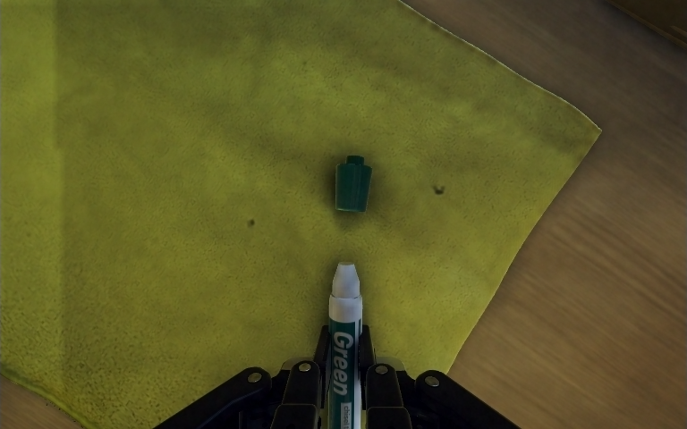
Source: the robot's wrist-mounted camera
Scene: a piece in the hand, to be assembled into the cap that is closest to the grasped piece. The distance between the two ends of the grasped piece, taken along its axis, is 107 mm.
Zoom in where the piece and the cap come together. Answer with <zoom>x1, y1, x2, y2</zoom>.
<zoom>270, 190, 450, 370</zoom>
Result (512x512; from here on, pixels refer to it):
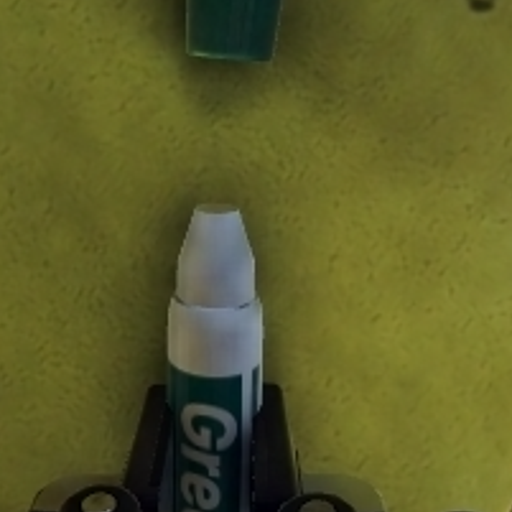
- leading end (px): [216, 208]
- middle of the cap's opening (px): [229, 57]
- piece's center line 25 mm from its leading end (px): [215, 339]
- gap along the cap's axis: 28.1 mm
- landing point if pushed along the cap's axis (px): [229, 57]
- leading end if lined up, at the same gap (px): [216, 208]
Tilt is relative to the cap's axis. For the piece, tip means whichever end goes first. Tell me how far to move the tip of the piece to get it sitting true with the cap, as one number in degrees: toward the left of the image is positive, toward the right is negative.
-4°
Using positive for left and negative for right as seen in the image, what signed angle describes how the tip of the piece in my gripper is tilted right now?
4°
